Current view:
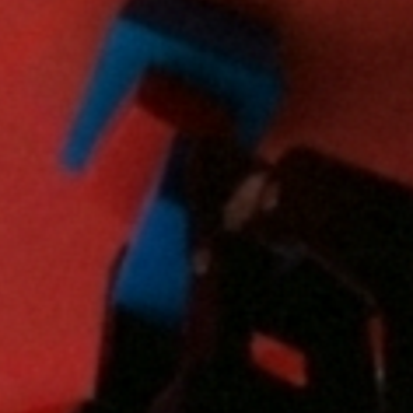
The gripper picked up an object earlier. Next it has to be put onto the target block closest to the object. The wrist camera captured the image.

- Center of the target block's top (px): x=154, y=179
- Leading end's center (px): x=211, y=203
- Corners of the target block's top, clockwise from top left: x=134, y=101, x=239, y=166, x=173, y=253, x=72, y=192
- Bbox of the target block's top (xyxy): [72, 101, 239, 253]
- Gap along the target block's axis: 3 mm
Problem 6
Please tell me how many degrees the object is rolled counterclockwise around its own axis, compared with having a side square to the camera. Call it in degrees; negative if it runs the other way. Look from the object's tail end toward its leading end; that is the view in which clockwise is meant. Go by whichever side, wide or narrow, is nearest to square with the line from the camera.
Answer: -15
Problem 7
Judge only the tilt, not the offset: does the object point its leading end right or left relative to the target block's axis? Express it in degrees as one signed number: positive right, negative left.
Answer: +1
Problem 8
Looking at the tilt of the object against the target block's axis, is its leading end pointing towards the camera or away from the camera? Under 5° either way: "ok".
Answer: ok
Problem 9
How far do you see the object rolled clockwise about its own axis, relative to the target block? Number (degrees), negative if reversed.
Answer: -11
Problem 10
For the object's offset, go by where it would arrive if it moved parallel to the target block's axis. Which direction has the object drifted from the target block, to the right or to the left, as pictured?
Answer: It has drifted to the right.
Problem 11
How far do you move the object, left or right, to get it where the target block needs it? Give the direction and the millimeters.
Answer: 14 mm left
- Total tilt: 1°
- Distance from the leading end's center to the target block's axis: 14 mm
